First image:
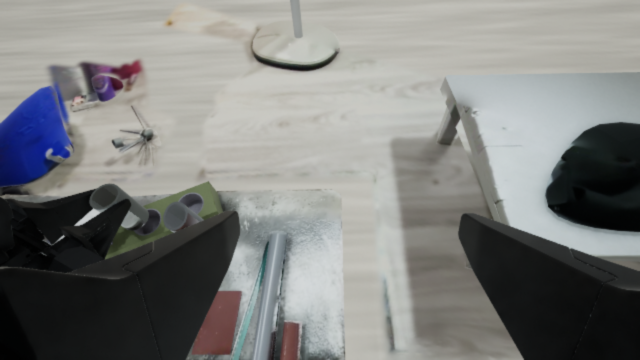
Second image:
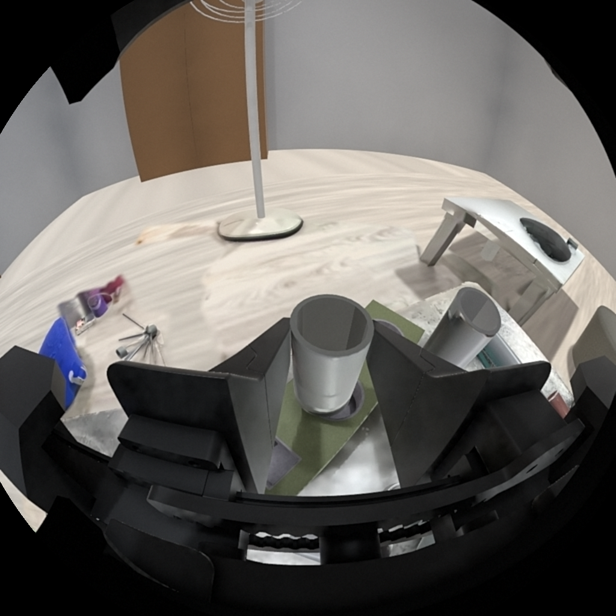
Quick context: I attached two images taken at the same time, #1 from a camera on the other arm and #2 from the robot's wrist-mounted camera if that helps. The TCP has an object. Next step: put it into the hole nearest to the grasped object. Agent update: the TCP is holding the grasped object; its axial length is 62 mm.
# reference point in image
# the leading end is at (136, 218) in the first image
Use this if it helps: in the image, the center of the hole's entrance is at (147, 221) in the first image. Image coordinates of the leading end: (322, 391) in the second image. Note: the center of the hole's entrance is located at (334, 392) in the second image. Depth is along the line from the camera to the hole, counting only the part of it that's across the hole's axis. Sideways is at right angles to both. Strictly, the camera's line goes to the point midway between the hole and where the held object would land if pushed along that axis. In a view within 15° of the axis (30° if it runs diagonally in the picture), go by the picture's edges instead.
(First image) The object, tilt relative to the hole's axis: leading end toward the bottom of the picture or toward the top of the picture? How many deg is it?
2.4° down
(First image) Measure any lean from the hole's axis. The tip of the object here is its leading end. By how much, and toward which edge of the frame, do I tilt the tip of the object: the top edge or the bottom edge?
2.4° toward the top edge
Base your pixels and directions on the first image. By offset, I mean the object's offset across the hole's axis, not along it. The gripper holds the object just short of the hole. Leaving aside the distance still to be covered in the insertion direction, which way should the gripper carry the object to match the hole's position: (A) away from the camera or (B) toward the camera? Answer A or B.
B
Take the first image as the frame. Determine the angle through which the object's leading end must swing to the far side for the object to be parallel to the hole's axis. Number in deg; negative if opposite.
-0.3
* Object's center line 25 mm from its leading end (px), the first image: (124, 210)
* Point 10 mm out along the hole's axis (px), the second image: (336, 386)
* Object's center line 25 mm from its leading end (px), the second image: (325, 370)
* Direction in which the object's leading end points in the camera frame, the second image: [-0.02, 0.71, 0.70]
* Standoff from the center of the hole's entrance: 10.4 mm
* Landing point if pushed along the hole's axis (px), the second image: (321, 397)
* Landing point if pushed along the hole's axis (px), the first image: (140, 221)
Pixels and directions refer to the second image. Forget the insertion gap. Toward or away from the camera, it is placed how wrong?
Too much toward the camera
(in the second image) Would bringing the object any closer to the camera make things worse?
Yes
